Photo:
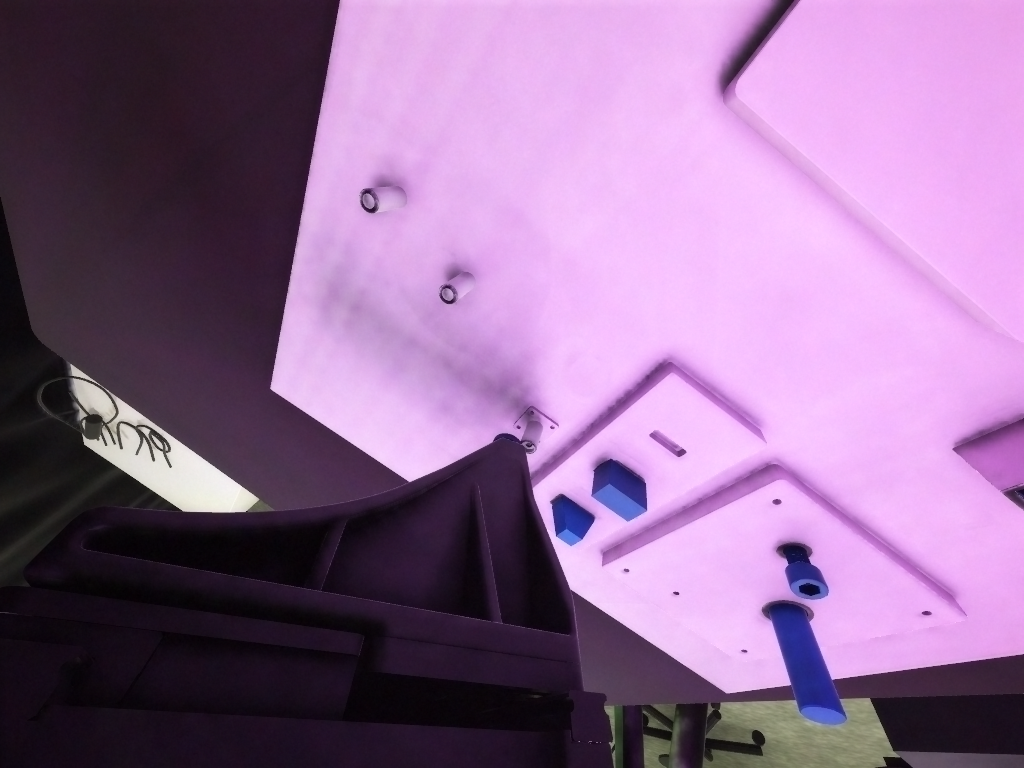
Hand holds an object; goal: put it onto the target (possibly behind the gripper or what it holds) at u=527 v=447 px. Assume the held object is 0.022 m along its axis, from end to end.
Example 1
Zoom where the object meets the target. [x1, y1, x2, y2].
[450, 380, 550, 480]
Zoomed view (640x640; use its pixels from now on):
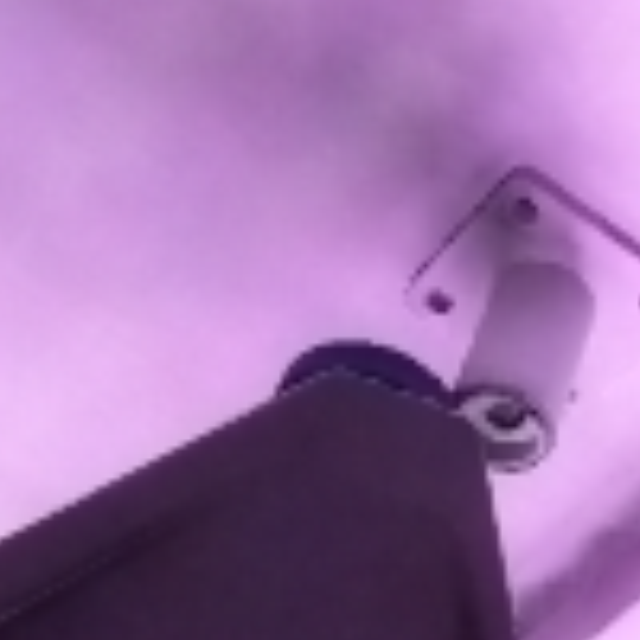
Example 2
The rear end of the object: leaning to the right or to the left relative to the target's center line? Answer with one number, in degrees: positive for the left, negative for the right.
1
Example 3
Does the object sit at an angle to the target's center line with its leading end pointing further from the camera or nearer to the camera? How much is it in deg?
further, 1°
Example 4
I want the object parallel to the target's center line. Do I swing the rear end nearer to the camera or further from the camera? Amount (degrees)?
further, 1°
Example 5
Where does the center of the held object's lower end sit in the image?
(373, 415)
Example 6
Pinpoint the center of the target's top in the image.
(497, 431)
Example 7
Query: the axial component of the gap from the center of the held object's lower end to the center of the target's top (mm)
2.2 mm
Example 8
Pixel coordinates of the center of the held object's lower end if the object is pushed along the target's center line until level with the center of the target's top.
(382, 395)
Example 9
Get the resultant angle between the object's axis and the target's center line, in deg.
1°
